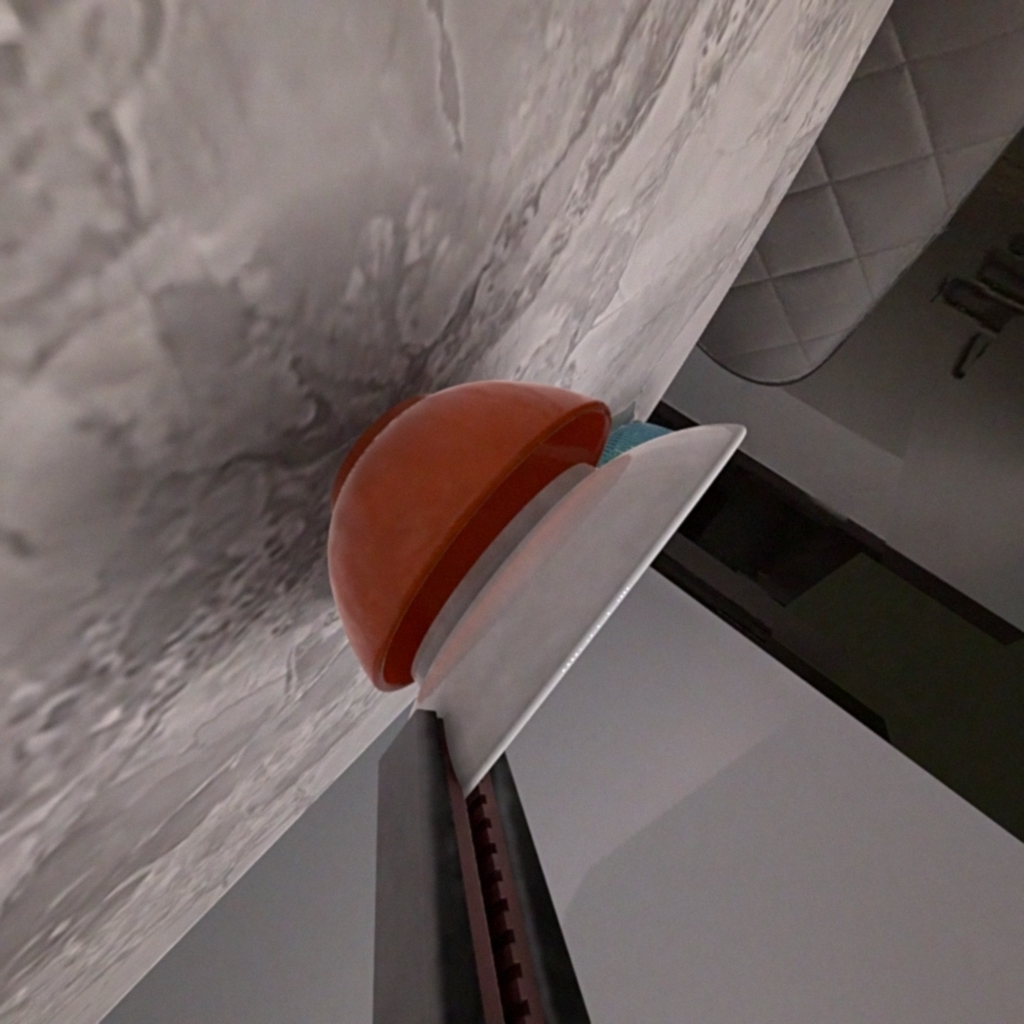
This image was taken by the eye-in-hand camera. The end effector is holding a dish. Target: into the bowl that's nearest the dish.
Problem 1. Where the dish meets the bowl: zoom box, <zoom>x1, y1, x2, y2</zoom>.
<zoom>50, 240, 650, 840</zoom>
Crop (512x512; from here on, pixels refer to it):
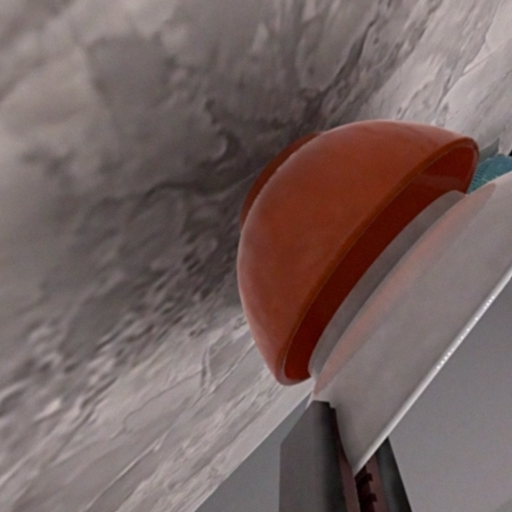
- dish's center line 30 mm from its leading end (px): (452, 334)
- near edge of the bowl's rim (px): (358, 238)
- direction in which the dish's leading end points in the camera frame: [-0.76, -0.60, 0.24]
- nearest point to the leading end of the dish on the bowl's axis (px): (398, 273)
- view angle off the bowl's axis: 77.9°
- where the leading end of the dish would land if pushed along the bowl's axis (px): (382, 277)
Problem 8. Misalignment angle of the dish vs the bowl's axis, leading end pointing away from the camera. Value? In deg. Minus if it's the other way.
-0.9
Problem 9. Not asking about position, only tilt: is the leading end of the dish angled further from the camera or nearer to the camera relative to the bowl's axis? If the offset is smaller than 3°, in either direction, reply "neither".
neither
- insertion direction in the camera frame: [-0.77, -0.59, 0.25]
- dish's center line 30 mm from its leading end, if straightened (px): (452, 334)
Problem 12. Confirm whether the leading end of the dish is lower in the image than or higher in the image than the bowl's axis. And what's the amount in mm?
lower, 4.9 mm
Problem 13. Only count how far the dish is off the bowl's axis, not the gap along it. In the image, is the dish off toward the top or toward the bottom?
Bottom
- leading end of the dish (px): (389, 283)
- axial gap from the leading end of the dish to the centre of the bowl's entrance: 4.0 mm
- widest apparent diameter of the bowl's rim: 294 px
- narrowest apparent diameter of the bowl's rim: 65 px
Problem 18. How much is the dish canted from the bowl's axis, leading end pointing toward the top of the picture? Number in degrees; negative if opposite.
0.3
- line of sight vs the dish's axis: 80.1°
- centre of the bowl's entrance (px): (390, 267)
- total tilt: 1.0°
